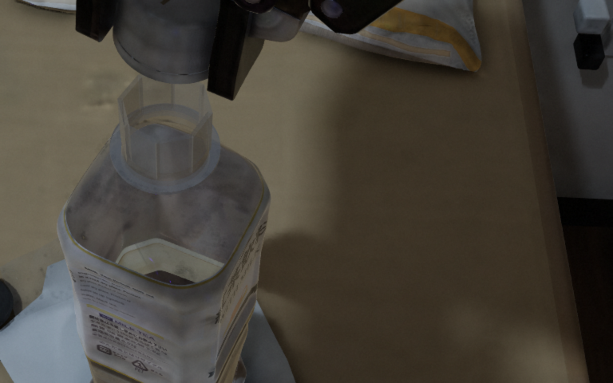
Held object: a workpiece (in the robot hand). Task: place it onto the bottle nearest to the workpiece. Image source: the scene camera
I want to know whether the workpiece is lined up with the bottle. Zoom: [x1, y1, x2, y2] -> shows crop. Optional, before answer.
[30, 0, 260, 230]
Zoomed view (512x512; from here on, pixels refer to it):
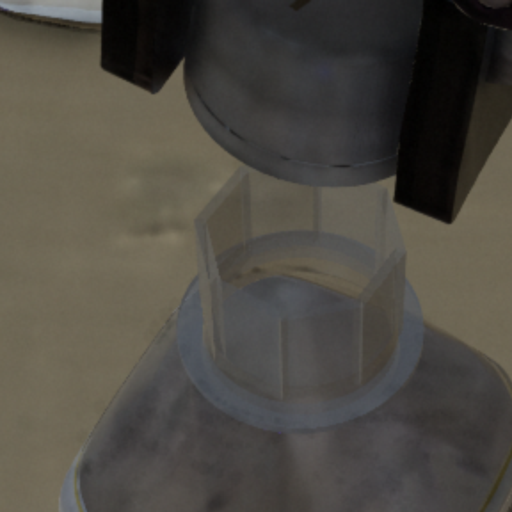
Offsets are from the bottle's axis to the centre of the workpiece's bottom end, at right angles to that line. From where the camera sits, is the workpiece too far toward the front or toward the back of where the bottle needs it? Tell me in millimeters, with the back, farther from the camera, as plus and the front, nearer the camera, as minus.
+6.1 mm
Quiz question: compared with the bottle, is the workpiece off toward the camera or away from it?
Away from it
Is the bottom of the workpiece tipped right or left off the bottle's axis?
left
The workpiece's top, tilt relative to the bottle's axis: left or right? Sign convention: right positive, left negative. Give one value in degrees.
+5.8
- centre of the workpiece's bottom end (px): (319,82)
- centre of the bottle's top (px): (301,235)
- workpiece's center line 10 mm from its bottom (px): (328,25)
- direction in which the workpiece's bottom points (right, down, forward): [-0.21, 0.53, 0.82]
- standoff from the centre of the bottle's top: 2.23 cm
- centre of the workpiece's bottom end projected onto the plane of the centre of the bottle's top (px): (319,197)
